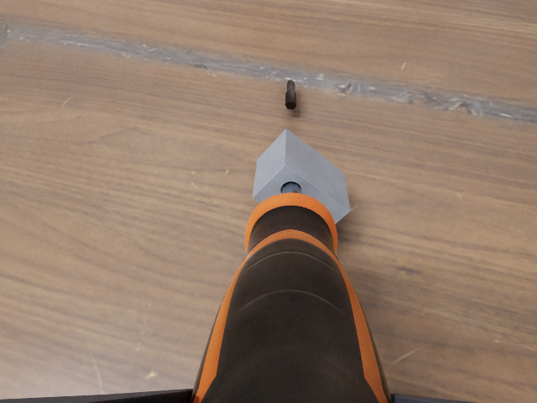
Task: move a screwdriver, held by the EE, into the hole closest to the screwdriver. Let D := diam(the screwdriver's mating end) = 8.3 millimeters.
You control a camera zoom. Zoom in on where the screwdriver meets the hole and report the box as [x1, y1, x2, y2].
[240, 160, 340, 260]
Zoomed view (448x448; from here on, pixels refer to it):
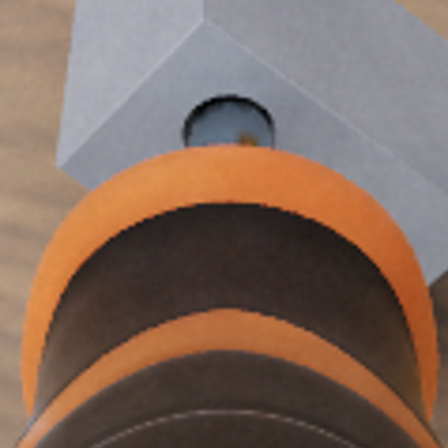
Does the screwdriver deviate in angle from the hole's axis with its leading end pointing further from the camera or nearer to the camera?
further
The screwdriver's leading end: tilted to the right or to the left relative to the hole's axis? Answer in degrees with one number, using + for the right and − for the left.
0
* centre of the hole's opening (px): (229, 134)
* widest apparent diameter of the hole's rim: 94 px
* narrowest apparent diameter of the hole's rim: 77 px
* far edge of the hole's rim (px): (229, 173)
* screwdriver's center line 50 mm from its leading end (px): (229, 335)
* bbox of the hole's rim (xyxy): [182, 95, 276, 172]
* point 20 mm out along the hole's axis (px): (228, 252)
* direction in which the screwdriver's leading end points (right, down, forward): [0.05, -0.33, 0.94]
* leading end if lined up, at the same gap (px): (229, 140)
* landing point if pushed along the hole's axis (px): (230, 133)
